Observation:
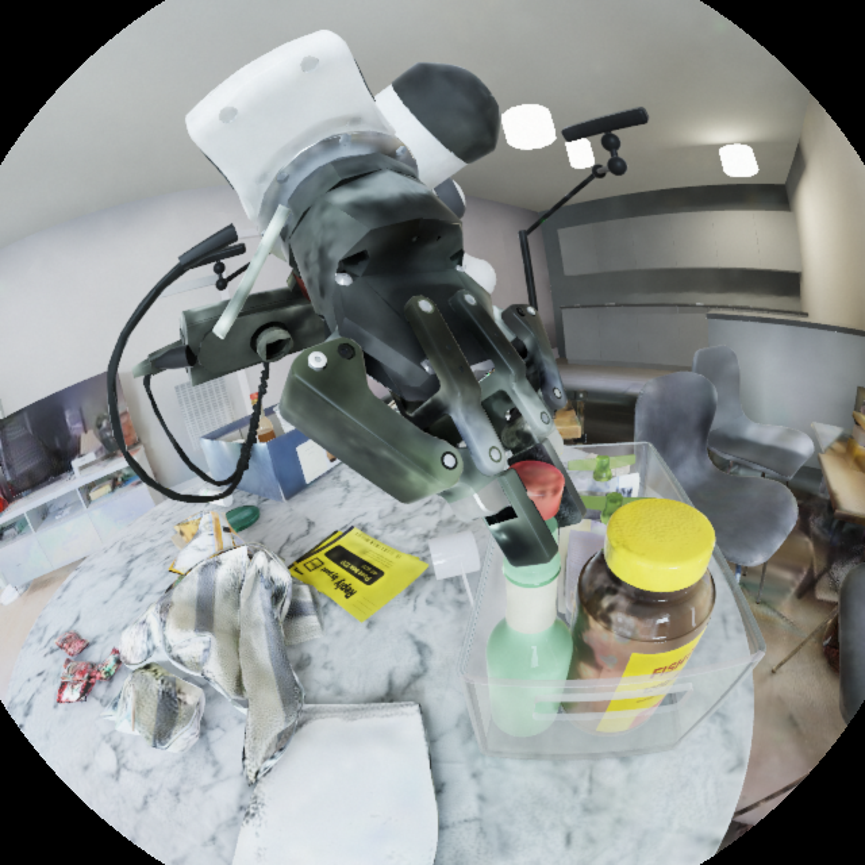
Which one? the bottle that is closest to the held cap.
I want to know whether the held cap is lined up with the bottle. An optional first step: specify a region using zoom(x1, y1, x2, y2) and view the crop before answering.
zoom(450, 440, 590, 580)
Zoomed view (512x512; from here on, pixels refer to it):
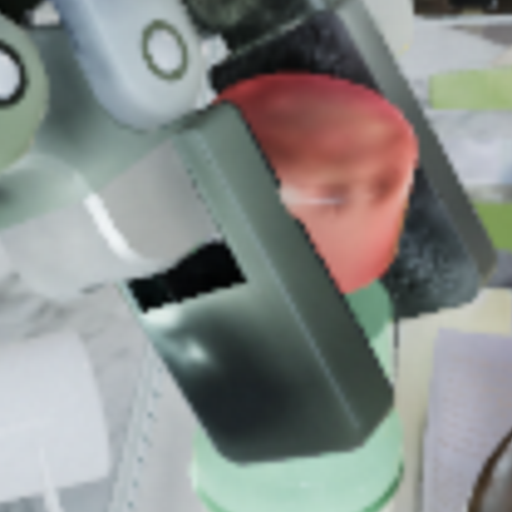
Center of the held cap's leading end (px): [293, 228]
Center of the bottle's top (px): [296, 307]
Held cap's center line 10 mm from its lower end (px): [304, 152]
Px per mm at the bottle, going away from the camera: 5.2
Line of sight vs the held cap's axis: 53°
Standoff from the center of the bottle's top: 10.4 mm
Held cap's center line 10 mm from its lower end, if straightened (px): [290, 147]
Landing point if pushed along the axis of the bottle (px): [296, 306]
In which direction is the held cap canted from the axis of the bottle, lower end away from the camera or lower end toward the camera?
Away
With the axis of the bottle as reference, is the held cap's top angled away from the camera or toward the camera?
Toward
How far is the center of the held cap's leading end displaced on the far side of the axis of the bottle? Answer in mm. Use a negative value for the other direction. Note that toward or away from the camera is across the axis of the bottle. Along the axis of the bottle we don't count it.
0.2
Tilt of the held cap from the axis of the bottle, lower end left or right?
Left
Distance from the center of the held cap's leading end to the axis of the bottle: 0.2 mm
